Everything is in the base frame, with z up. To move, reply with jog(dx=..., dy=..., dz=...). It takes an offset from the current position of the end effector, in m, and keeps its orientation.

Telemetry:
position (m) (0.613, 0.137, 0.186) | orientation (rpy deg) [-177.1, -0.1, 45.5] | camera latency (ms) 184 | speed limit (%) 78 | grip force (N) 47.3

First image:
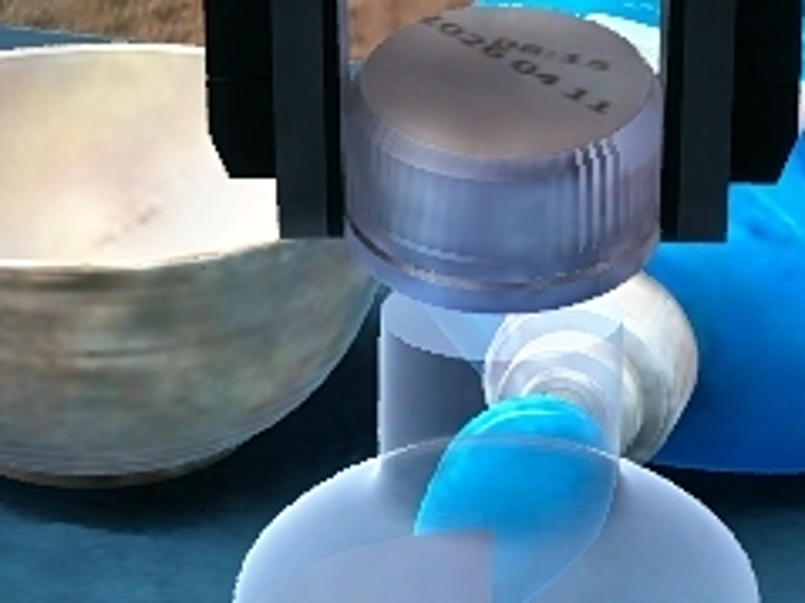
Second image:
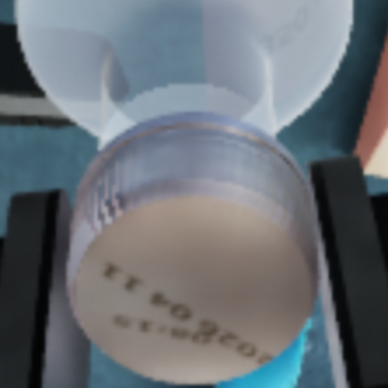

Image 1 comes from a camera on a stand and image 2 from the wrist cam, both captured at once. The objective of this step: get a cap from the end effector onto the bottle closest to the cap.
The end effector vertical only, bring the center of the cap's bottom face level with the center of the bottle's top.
jog(dx=0.000, dy=0.000, dz=-0.008)
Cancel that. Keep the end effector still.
jog(dx=0.000, dy=0.000, dz=0.000)
